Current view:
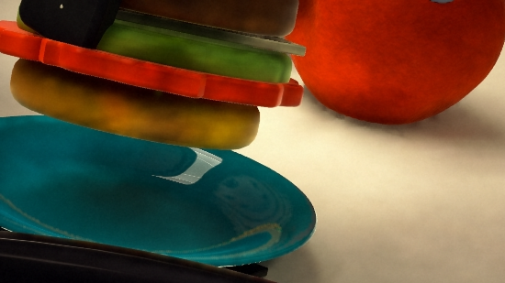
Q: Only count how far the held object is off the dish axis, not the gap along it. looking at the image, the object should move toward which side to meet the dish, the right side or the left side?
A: the right side

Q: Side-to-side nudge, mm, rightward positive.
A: 1.0 mm

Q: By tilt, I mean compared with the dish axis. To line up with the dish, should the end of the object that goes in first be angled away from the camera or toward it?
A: away

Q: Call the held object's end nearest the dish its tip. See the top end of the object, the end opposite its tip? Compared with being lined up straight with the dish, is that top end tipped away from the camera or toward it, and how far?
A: Away from the camera, 10 degrees.
